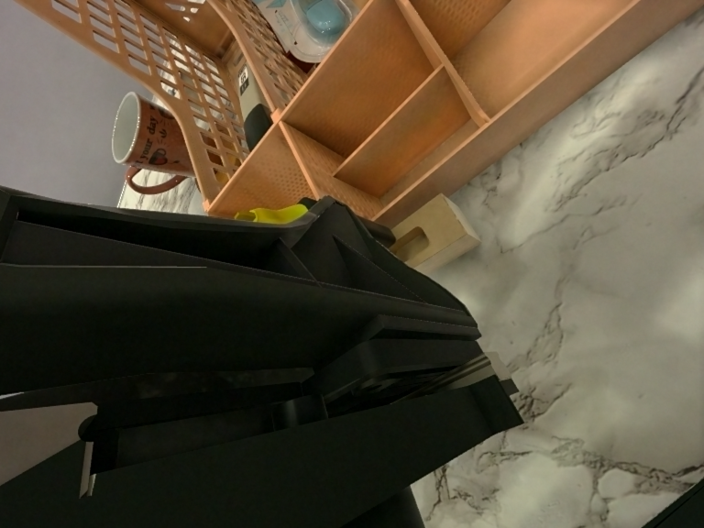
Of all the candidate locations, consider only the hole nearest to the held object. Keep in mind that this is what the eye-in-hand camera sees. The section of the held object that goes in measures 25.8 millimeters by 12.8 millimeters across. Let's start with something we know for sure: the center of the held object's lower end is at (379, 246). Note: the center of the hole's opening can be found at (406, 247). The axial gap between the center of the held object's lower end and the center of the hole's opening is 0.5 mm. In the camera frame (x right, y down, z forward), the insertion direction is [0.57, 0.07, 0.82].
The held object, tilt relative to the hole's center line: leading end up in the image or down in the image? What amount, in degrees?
1° up
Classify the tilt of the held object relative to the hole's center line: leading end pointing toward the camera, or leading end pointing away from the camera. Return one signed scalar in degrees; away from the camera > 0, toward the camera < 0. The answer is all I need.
0
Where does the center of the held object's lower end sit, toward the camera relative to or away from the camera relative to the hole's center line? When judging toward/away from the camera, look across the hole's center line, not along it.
away
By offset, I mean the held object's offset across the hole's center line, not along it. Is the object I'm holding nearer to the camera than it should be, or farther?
It's farther than it should be.
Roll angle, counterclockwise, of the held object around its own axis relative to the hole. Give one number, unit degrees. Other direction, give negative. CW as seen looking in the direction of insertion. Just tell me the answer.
5
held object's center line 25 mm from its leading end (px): (357, 241)
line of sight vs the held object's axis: 31°
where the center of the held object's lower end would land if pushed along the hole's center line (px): (380, 246)
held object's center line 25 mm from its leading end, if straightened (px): (357, 240)
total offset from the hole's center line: 17.7 mm
